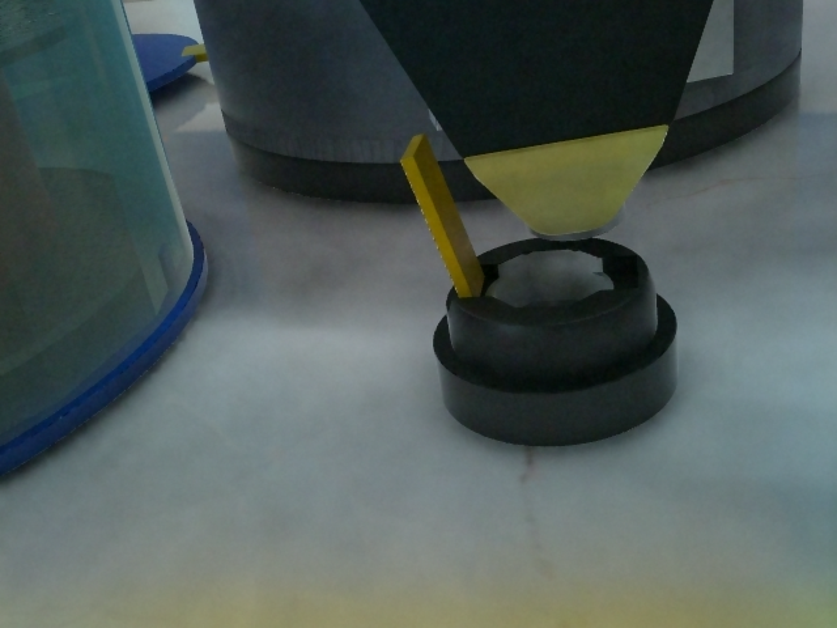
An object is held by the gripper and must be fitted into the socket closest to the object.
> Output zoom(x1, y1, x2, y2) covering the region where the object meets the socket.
zoom(440, 50, 830, 440)
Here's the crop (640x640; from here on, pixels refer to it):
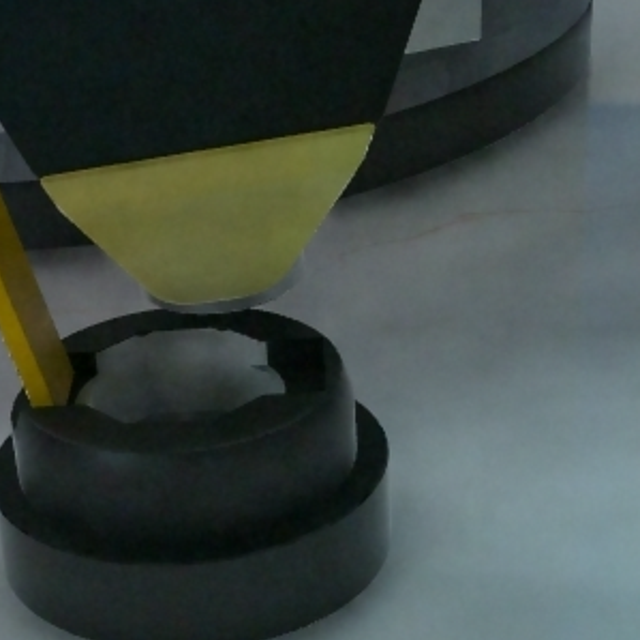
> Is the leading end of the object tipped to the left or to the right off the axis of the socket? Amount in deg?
right, 2 degrees
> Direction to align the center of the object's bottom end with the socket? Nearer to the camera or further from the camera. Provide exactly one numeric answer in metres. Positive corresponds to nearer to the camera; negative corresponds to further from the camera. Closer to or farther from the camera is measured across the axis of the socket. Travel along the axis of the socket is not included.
0.0158
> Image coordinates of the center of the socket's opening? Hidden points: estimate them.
[191, 370]
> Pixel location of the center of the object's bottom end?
[221, 279]
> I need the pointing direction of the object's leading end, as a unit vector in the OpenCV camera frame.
[0.18, 0.86, 0.47]
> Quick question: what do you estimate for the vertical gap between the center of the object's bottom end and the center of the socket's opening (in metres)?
0.0054 m
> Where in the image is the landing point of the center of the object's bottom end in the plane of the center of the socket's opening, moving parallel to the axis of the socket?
[224, 315]
